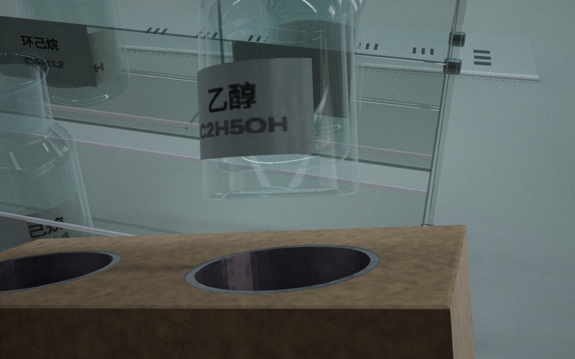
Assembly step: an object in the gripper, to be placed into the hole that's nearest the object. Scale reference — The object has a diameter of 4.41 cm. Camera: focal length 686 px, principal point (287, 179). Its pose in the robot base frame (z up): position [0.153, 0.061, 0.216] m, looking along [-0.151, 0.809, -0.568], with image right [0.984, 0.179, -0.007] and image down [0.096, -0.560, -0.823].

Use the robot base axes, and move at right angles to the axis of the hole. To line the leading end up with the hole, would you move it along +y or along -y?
-y
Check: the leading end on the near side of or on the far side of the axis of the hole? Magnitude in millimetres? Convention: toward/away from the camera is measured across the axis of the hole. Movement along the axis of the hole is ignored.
Far side, 18.5 mm
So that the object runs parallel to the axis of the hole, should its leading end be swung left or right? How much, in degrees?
Right, 3°
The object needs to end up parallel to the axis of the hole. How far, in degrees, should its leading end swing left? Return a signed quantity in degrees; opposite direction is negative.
-3
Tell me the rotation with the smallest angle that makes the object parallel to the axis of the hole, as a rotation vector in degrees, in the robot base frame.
[7, -1, 2]
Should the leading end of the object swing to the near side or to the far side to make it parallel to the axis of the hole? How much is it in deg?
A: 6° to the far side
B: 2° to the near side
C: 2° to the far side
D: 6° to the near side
A
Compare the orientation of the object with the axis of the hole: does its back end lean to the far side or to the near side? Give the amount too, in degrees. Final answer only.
Far side, 6°
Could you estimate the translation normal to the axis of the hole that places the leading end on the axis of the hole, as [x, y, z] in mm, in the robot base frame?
[2.1, -16.2, 8.8]
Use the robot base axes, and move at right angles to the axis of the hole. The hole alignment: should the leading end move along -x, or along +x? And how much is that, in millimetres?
+x, 2.1 mm
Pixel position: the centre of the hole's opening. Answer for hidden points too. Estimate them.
(283, 265)
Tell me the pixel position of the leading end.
(282, 196)
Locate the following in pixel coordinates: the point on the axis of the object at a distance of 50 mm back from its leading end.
(275, 19)
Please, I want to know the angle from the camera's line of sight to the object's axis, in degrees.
89°
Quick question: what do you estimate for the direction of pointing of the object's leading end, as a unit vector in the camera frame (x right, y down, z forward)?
[0.04, 1.00, -0.01]
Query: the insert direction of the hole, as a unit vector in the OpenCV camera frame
[0.09, 0.99, 0.11]
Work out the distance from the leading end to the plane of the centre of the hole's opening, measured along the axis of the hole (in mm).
15.3 mm
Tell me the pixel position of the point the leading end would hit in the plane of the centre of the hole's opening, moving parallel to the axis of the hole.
(287, 250)
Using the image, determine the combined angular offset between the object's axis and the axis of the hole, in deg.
7°
